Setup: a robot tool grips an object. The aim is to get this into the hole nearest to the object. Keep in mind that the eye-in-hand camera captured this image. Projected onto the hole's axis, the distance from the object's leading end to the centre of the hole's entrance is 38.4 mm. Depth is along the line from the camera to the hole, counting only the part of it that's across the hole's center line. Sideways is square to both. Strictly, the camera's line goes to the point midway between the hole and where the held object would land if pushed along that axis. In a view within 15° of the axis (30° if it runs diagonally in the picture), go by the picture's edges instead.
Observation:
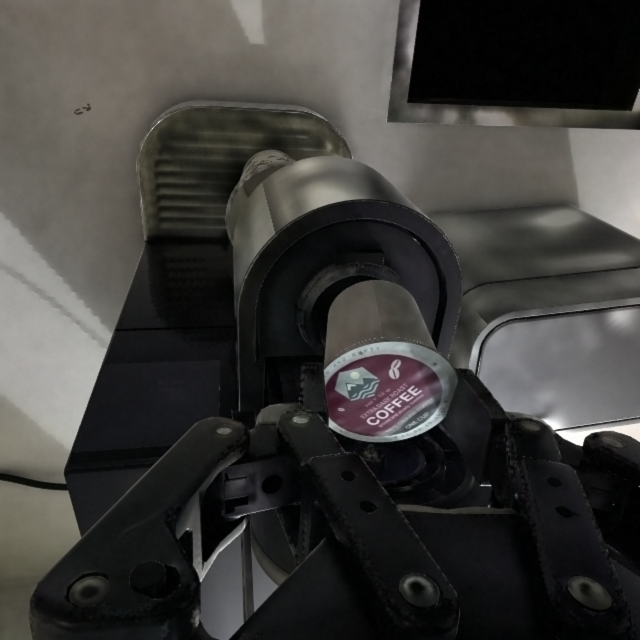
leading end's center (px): (372, 316)
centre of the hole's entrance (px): (355, 316)
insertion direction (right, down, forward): [-0.17, -0.51, 0.85]
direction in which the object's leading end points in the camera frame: [-0.01, -0.62, 0.79]
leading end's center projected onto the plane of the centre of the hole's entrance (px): (351, 276)

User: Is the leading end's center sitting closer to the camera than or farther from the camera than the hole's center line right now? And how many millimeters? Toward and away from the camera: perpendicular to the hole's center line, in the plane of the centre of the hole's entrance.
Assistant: closer, 22 mm

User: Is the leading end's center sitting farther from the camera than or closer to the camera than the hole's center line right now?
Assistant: closer

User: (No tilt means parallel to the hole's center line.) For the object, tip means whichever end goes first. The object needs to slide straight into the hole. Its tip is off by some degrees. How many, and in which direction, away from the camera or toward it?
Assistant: 3 degrees, toward the camera.

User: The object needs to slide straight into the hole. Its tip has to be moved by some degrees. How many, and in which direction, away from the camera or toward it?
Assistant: 3 degrees, away from the camera.

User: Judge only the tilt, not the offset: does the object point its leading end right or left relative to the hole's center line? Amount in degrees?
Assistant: right, 11°

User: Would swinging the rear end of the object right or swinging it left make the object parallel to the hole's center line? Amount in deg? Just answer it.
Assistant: right, 11°
